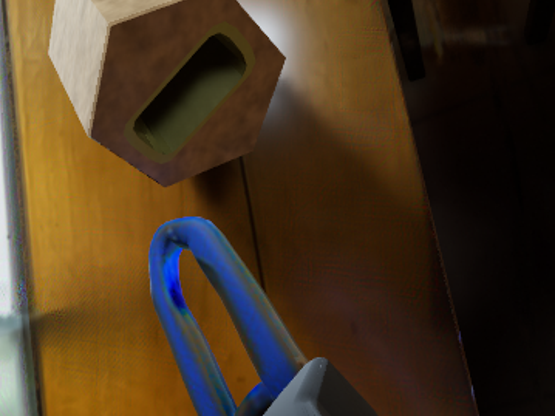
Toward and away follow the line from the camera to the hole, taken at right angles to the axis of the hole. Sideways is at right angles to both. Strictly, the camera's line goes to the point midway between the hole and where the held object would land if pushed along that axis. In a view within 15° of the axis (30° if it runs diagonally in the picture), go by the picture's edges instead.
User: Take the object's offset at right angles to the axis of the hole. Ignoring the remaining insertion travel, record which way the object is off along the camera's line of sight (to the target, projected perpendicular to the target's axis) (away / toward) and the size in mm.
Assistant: Away, 18.0 mm

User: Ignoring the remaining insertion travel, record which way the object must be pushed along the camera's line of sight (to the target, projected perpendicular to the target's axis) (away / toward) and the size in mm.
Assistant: Toward, 18.0 mm

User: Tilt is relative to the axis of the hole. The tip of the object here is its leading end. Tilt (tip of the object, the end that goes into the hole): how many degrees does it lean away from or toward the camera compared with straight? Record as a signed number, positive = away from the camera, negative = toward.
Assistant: -12.4°

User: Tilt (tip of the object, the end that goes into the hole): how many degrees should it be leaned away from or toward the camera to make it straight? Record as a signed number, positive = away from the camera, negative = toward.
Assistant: 12.4°

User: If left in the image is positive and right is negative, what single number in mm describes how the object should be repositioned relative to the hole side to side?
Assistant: -19.7 mm

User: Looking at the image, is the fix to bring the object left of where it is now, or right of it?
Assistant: The fix is to bring it right.
